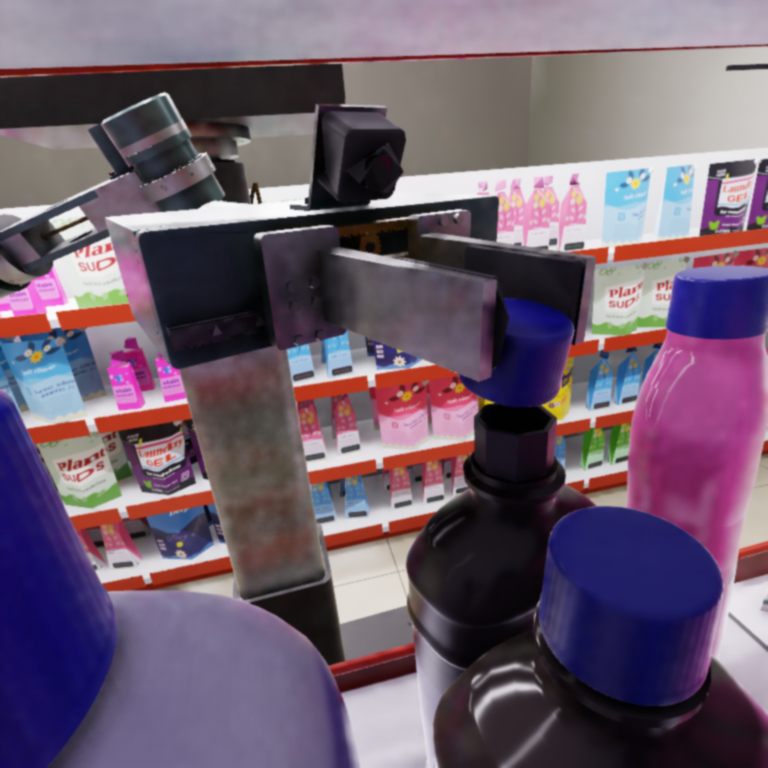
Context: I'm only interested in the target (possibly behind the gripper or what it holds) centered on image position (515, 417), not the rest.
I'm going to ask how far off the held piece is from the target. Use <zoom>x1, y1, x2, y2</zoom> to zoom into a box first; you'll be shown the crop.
<zoom>430, 260, 630, 460</zoom>
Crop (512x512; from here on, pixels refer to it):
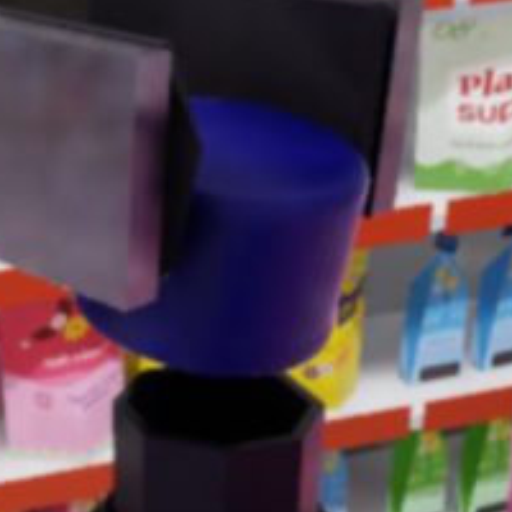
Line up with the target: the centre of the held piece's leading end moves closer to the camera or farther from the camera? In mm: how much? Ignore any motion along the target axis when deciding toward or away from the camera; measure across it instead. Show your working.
Leading end at (198, 302), target at (218, 402)
Gap along the axis ≈ 11.5 mm
Pushed straight on, it lands at (196, 394)
Its miss has a component of 6.9 px farther from the camera
Scale that way ≈ 3.96 px/mm
Offset = 6.9 / 3.96 = 1.7 mm
So: 1.7 mm closer
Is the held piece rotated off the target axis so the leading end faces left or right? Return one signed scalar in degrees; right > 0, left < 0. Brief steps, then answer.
Leading end at (198, 302)
10 mm back along its center line: (217, 223)
If it were straight, that would be at (200, 216)
The difference has a component of 16.6 px right
At about 9.65 px/mm, that's 16.6 / 9.65 = 1.7 mm
Its top leans asin(1.7 / 10) = 10° that way, so its leading end points left
So: -10
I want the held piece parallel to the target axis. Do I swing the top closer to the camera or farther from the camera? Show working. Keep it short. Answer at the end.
If it were straight, the held piece would be seen about 68° from end-on
It's seen about 60° from end-on
Its top leans 68 - 60 = 8° closer to the camera, so its leading end points farther from the camera
So: farther
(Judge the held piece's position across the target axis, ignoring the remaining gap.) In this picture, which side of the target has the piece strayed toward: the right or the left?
It has strayed toward the left.
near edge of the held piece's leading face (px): (191, 373)
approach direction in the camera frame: [0.08, 0.92, 0.38]
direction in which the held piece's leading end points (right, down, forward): [-0.05, 0.83, 0.55]
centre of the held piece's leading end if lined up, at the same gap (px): (221, 308)
